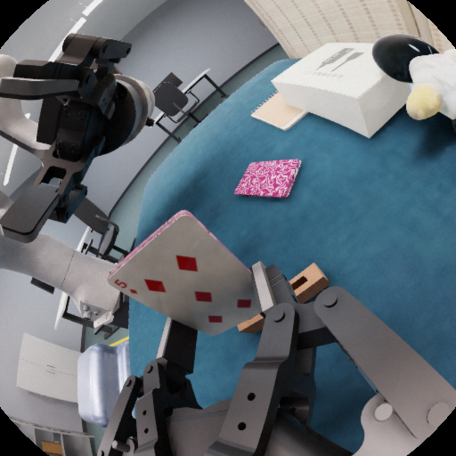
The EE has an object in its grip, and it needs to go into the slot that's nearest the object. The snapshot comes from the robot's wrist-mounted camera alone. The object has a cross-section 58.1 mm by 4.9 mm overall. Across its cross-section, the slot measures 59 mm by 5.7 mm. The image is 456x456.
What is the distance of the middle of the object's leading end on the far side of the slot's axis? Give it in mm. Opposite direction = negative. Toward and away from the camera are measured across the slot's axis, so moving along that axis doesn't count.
4.4
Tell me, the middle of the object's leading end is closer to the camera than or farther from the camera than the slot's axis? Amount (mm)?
Farther, 4.4 mm
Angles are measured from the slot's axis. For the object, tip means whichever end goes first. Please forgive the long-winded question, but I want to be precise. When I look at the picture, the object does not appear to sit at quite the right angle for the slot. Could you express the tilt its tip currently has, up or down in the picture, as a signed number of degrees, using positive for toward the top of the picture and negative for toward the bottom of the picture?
-10°
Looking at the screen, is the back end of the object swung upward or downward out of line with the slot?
upward
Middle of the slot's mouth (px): (275, 299)
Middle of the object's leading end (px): (244, 318)
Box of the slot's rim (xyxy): [246, 276, 307, 319]
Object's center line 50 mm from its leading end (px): (194, 288)
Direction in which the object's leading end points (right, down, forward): [0.57, 0.61, 0.55]
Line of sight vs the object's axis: 37°
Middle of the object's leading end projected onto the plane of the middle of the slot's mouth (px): (263, 322)
